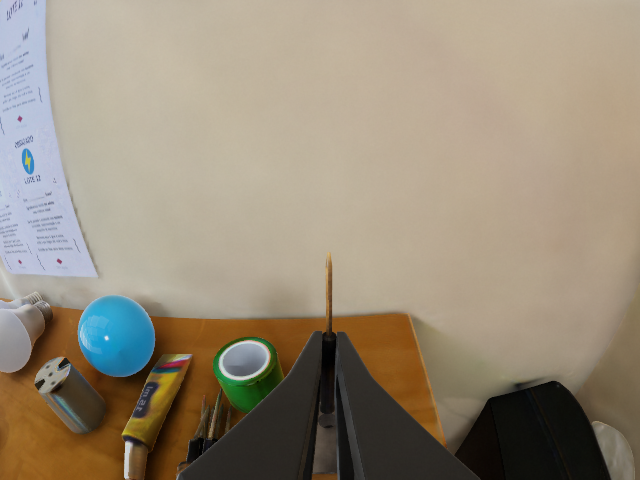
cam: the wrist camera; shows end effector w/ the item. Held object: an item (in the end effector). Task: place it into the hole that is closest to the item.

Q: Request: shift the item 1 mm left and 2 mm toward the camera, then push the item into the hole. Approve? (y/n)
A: No. Tilt the item's upper end 6° left and 4° toward the camera, pivoting on its leading end. Then make that move, and push it straight in.

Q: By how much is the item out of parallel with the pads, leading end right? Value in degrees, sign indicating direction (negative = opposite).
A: 1

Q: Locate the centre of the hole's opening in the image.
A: [327, 420]

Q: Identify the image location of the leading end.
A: [327, 408]

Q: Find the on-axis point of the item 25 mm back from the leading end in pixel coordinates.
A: [328, 374]

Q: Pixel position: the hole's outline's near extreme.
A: [328, 428]

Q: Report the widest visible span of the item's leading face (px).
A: 16

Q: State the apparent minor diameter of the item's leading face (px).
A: 12

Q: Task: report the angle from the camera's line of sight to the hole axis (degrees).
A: 29

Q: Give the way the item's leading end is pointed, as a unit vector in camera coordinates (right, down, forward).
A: [0.00, 0.93, 0.37]

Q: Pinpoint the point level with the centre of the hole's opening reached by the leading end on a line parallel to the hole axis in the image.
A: [328, 415]
